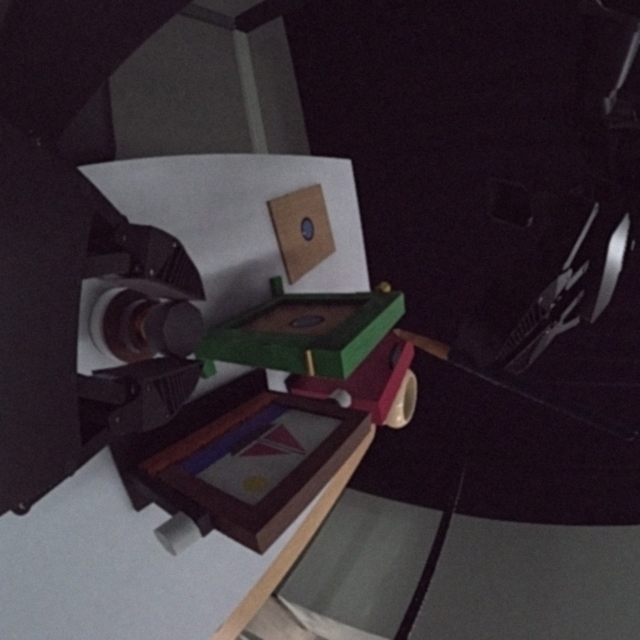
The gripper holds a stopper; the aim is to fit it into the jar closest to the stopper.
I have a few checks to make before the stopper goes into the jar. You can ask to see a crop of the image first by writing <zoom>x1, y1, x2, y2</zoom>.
<zoom>110, 260, 220, 370</zoom>
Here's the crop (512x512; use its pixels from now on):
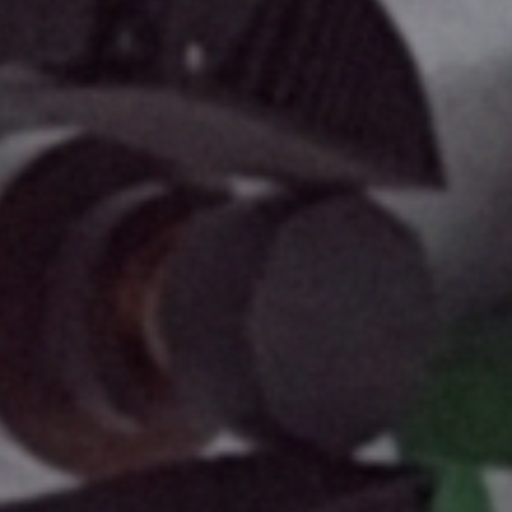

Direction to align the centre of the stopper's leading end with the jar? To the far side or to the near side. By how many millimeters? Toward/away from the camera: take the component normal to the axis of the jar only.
far side, 3 mm

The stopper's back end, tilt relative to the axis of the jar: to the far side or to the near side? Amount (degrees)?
far side, 6.8°

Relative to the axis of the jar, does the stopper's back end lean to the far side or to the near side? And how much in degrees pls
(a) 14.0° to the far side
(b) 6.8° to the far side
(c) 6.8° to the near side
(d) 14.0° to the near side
b

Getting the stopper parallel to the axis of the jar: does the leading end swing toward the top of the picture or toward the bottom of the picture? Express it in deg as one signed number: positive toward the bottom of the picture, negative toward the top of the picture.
-1.5
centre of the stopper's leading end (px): [202, 315]
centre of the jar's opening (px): [191, 312]
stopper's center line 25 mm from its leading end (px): [328, 322]
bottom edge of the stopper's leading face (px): [197, 393]
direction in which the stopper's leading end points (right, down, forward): [-0.92, -0.02, 0.40]
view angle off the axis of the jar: 30.3°
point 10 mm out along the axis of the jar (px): [229, 316]
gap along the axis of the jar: 9 mm
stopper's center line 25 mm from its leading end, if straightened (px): [308, 326]
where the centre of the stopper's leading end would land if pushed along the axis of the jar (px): [170, 312]
